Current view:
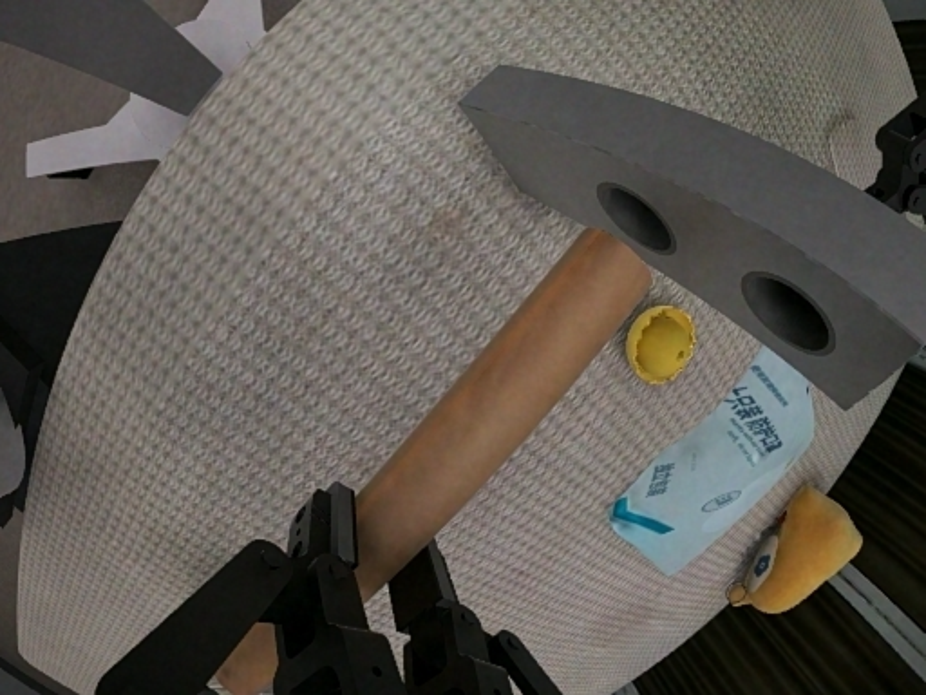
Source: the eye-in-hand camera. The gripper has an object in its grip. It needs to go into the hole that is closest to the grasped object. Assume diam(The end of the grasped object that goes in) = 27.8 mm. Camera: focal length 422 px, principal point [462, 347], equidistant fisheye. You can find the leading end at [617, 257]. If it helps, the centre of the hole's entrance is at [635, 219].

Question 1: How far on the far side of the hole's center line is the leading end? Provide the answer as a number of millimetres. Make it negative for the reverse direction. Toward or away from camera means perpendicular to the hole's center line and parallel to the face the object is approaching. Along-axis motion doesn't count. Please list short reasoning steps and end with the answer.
Leading end at [617, 257], hole at [635, 219]
Gap along the axis ≈ 14.9 mm
Pushed straight in, it lands at [645, 225]
Its miss has a component of 2.1 px toward the camera
Scale that way ≈ 1.16 px/mm
Offset = 2.1 / 1.16 = 1.8 mm
Answer: -1.8
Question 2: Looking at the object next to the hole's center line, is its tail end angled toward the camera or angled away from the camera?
toward
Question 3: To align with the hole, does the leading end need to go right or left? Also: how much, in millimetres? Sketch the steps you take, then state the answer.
Leading end at [617, 257], hole at [635, 219]
Gap along the axis ≈ 14.9 mm
Pushed straight in, it lands at [645, 225]
Its miss has a component of 10.8 px right
Scale that way ≈ 3.09 px/mm
Offset = 10.8 / 3.09 = 3.5 mm
Answer: 3.5 mm left
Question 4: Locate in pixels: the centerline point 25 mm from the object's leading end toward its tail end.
[569, 317]
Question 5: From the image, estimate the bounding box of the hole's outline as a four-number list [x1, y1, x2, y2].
[601, 187, 670, 250]
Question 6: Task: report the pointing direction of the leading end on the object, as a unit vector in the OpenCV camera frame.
[0.64, -0.76, -0.06]
